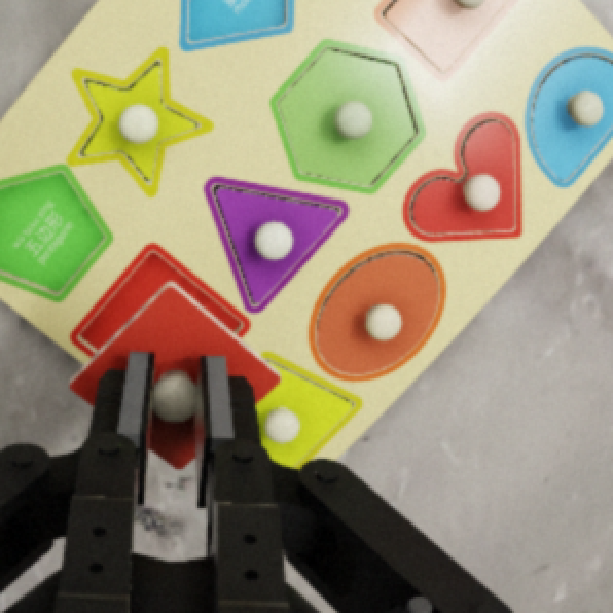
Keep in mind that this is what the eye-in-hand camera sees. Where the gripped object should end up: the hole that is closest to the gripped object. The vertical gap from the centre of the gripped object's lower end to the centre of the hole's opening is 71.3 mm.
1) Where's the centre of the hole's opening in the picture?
(160, 331)
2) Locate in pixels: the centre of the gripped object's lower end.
(175, 378)
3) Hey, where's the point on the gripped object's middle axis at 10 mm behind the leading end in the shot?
(174, 396)
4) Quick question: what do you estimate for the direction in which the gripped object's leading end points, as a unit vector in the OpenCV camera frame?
[0.00, -0.39, 0.92]
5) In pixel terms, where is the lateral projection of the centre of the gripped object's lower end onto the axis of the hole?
(156, 415)
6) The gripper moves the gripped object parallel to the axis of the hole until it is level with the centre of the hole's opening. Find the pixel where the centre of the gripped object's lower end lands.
(174, 301)
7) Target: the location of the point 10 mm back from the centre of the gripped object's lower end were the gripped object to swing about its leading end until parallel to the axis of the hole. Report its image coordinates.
(175, 392)
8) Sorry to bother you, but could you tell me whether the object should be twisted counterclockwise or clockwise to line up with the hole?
Counterclockwise
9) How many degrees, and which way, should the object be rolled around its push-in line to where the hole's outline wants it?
2.4° counterclockwise.
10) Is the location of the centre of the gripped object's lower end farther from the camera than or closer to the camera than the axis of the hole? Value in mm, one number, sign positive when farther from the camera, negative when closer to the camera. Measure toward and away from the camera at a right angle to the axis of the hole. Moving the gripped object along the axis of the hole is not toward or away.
-11.6
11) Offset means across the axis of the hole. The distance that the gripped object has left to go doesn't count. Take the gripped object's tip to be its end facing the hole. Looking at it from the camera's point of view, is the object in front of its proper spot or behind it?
front
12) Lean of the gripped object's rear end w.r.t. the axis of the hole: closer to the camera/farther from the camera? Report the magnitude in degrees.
7.1 degrees farther
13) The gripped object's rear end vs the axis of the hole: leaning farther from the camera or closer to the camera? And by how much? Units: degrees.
7.1 degrees farther
